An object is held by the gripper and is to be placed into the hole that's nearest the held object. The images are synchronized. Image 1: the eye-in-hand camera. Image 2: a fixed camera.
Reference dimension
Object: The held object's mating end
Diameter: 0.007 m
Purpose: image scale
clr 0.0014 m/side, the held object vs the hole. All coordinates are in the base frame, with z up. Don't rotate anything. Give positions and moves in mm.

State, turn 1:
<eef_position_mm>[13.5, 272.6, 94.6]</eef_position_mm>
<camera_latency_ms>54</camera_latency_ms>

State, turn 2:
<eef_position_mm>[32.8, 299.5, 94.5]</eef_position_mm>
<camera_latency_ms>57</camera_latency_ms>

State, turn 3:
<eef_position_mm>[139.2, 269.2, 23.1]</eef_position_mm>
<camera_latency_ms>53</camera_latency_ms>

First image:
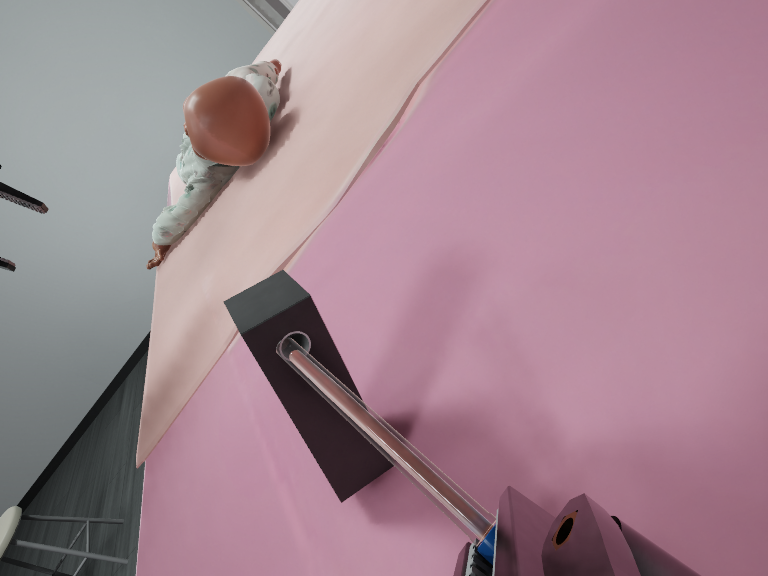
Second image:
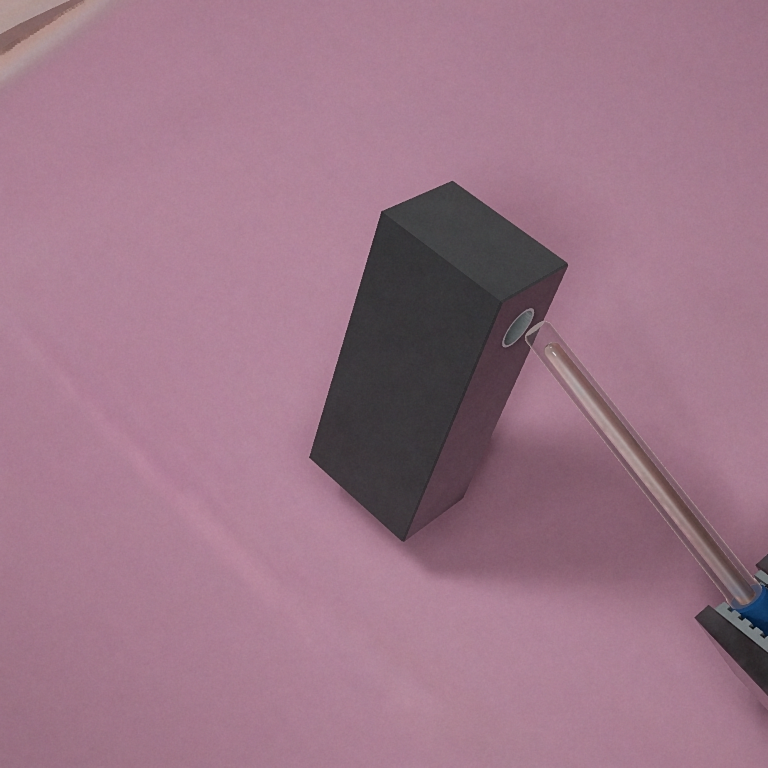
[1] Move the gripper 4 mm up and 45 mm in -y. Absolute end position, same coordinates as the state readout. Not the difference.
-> [139.2, 224.2, 27.1]
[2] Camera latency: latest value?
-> 53 ms
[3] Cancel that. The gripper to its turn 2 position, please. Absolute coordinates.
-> [32.8, 299.5, 94.5]
